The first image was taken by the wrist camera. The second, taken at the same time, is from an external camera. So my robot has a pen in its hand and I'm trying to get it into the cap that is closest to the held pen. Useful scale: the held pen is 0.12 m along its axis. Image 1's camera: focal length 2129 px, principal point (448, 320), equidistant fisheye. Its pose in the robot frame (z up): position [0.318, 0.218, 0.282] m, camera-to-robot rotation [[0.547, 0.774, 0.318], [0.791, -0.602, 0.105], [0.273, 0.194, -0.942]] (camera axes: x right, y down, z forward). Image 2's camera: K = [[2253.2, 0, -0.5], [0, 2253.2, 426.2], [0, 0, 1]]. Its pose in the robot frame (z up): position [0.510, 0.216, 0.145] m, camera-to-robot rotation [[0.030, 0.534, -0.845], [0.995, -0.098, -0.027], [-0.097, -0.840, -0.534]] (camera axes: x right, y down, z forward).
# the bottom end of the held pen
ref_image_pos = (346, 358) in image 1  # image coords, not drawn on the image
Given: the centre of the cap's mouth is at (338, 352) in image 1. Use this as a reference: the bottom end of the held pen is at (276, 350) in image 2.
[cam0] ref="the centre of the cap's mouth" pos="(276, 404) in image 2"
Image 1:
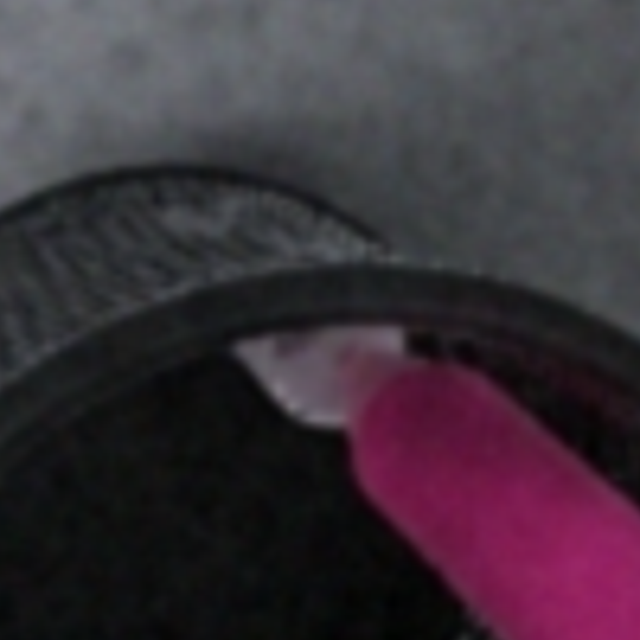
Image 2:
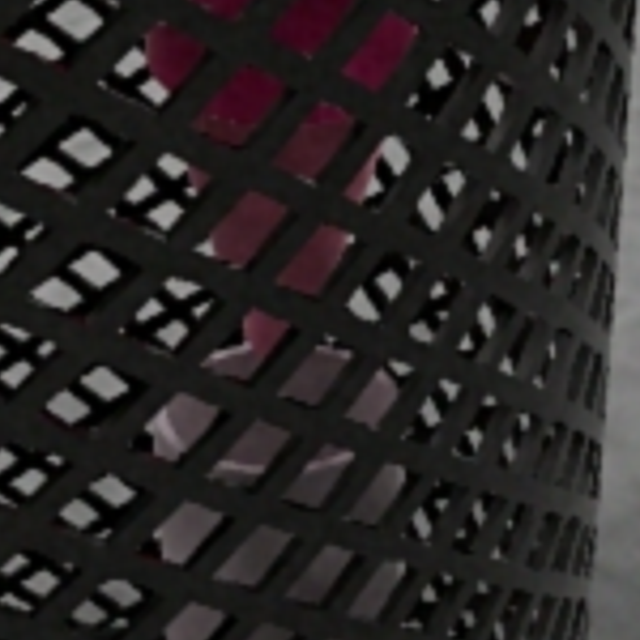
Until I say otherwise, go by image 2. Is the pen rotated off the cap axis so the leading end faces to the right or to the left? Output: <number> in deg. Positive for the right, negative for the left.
-2
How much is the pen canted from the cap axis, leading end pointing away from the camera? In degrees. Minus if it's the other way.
10
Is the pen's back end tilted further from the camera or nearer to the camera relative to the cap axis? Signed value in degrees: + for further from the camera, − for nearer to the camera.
-10
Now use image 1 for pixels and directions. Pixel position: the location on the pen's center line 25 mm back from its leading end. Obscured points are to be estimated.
(437, 447)
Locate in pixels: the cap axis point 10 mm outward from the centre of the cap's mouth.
(360, 373)
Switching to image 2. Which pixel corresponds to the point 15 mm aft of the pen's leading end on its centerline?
(279, 159)
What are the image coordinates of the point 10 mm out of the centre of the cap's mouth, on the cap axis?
(271, 269)
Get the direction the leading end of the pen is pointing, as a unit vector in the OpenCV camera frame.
[0.07, 0.73, 0.68]
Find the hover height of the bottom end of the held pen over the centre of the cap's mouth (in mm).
4.0
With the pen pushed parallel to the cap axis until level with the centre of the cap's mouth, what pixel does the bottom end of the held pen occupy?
(278, 403)
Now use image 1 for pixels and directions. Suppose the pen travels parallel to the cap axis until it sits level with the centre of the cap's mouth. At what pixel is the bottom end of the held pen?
(338, 350)
